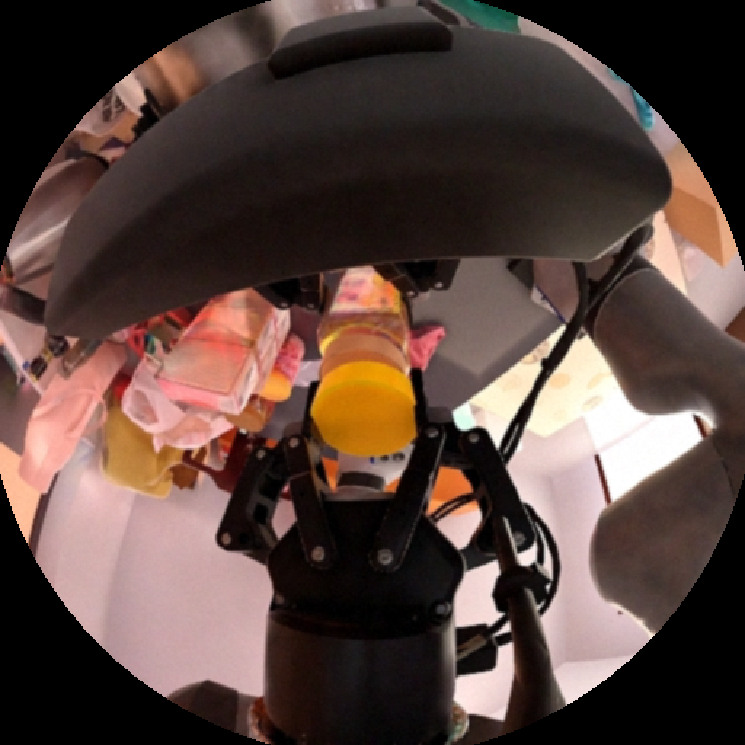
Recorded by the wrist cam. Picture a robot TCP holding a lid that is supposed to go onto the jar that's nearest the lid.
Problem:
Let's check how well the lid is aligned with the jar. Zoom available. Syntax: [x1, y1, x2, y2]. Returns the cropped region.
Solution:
[260, 300, 460, 500]
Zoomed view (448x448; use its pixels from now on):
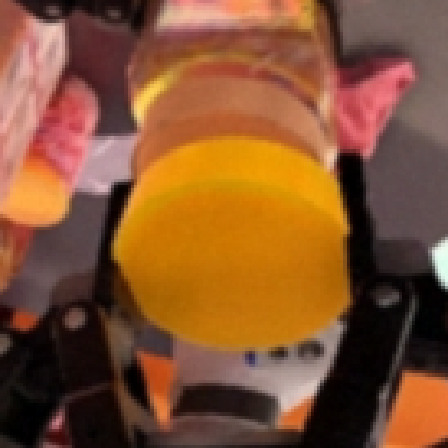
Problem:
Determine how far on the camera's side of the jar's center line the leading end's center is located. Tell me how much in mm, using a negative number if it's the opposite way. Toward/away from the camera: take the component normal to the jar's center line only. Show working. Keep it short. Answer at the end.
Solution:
Leading end at (239, 234), jar at (227, 182)
Gap along the axis ≈ 17.4 mm
Pushed straight on, it lands at (245, 182)
Its miss has a component of 2.0 px nearer to the camera
Scale that way ≈ 2.32 px/mm
Offset = 2.0 / 2.32 = 0.9 mm
Answer: 0.9
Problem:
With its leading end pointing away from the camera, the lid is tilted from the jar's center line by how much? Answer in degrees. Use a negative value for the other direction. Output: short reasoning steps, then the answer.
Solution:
Leading end at (239, 234)
10 mm back along its center line: (236, 261)
If it were straight, that would be at (236, 267)
The difference has a component of 4.9 px nearer to the camera
At about 2.14 px/mm, that's 4.9 / 2.14 = 2.3 mm
Its tail end leans asin(2.3 / 10) = 13° that way, so its leading end points further from the camera
Answer: 13
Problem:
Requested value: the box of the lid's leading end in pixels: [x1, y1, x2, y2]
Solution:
[126, 137, 355, 309]
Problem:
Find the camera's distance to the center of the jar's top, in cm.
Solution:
16.3 cm
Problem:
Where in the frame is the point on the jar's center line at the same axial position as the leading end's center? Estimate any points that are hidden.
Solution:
(220, 234)
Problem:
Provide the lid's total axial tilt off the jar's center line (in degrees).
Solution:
13
